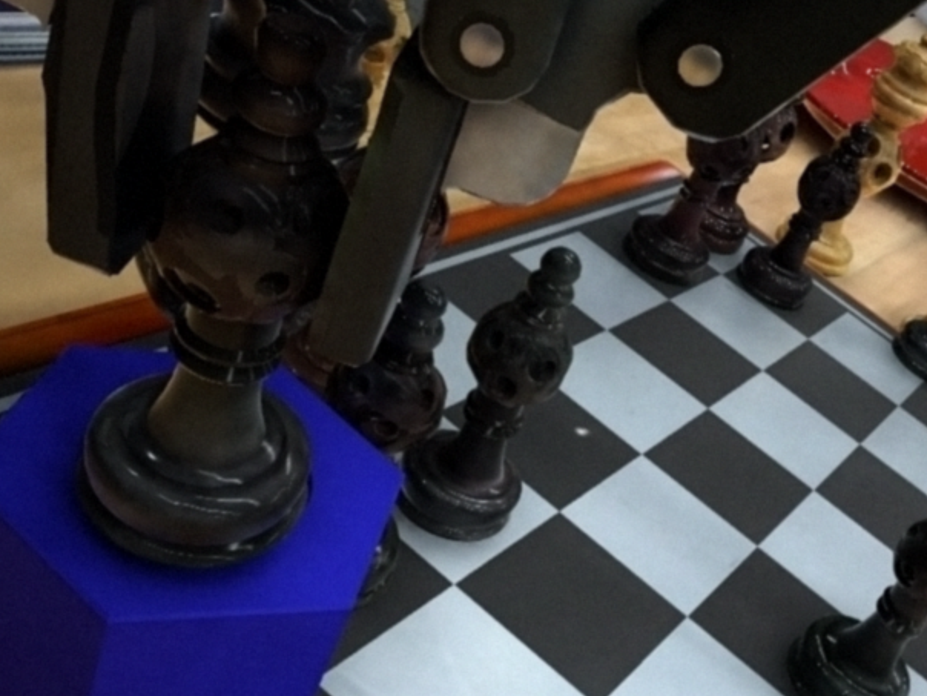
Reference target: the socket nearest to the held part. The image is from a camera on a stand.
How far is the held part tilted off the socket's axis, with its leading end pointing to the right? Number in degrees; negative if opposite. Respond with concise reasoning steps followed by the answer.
Leading end at (201, 486)
50 mm back along its center line: (263, 174)
If it were straight, that would be at (291, 171)
The difference has a component of 26.0 px to the left
At about 9.86 px/mm, that's 26.0 / 9.86 = 2.6 mm
Its rear end leans asin(2.6 / 50) = 3° that way, so its leading end points to the right
=> 3

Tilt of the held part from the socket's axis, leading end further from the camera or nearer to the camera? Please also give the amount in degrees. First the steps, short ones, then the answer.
If it were straight, the held part would be seen about 46° from end-on
It's seen about 43° from end-on
Its rear end leans 46 - 43 = 3° nearer to the camera, so its leading end points further from the camera
=> 3° further

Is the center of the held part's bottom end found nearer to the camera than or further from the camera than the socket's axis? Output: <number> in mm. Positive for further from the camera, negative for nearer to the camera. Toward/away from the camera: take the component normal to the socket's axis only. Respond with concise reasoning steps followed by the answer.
Leading end at (201, 486), socket at (205, 468)
Gap along the axis ≈ 4.6 mm
Pushed straight in, it lands at (194, 510)
Its miss has a component of 43.0 px nearer to the camera
Scale that way ≈ 5.01 px/mm
Offset = 43.0 / 5.01 = 8.6 mm
=> -8.6
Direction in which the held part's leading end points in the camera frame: [-0.39, 0.70, 0.60]
